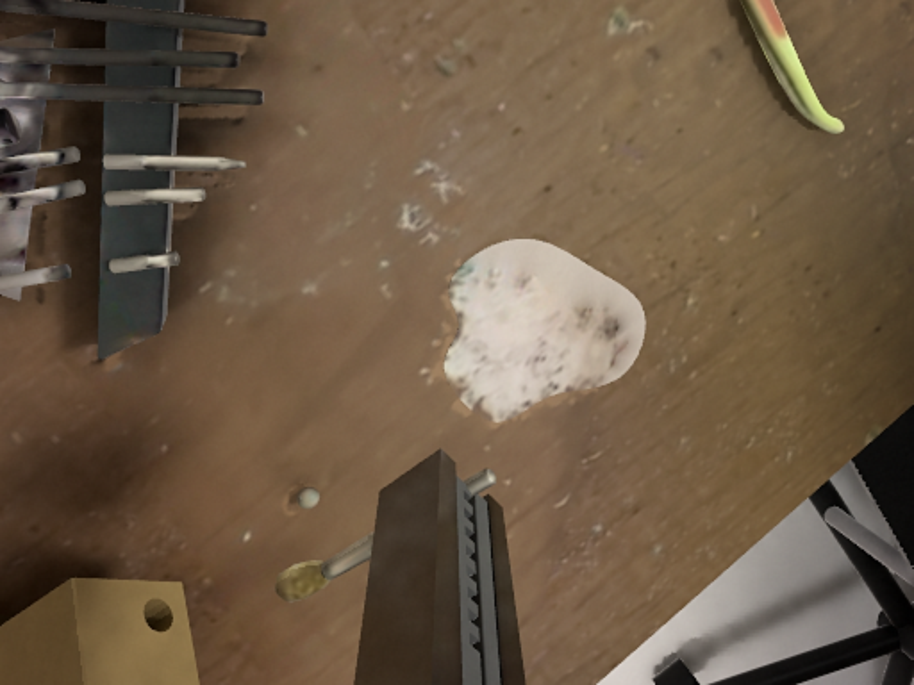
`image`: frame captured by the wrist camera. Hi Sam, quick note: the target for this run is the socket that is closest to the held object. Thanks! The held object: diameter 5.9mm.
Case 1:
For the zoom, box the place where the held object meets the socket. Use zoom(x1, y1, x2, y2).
zoom(40, 275, 450, 685)
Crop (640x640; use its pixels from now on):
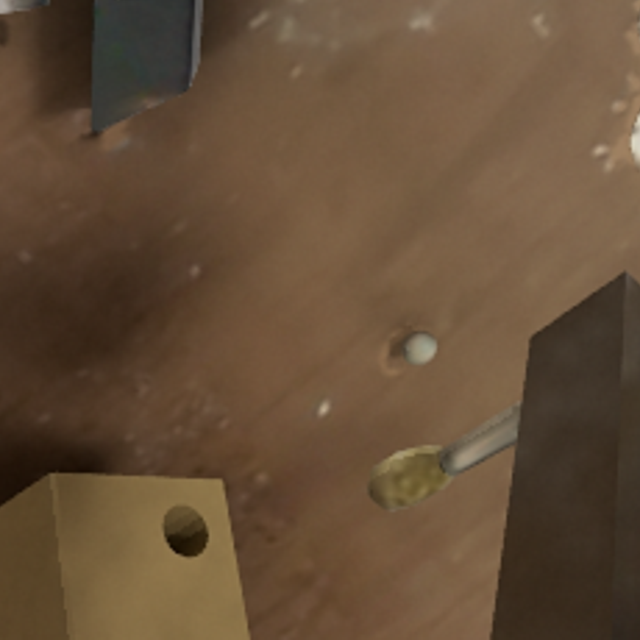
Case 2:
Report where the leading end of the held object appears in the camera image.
(376, 494)
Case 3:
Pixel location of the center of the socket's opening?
(185, 531)
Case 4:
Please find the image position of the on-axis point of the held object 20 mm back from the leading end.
(510, 417)
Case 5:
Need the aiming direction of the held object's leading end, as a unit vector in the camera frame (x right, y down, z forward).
[-0.76, 0.51, 0.41]
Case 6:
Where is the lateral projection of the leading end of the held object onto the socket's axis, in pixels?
(373, 416)
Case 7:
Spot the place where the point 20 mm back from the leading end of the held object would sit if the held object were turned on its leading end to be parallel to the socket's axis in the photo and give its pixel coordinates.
(510, 417)
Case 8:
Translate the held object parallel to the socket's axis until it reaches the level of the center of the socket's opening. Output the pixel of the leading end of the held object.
(182, 607)
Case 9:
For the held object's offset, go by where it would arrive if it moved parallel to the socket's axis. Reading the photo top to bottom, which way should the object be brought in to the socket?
Toward the top
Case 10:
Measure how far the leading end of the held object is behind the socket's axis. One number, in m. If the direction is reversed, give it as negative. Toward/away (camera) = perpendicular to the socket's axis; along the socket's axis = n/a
-0.0058
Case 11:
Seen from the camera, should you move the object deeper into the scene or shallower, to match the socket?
Deeper
